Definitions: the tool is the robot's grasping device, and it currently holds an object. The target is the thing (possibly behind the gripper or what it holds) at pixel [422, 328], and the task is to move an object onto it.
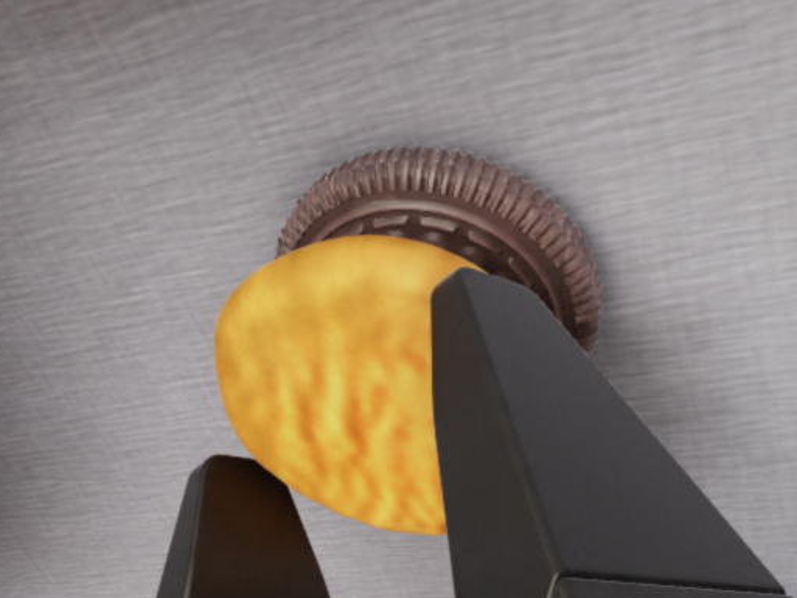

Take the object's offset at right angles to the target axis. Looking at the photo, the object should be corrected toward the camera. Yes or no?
No
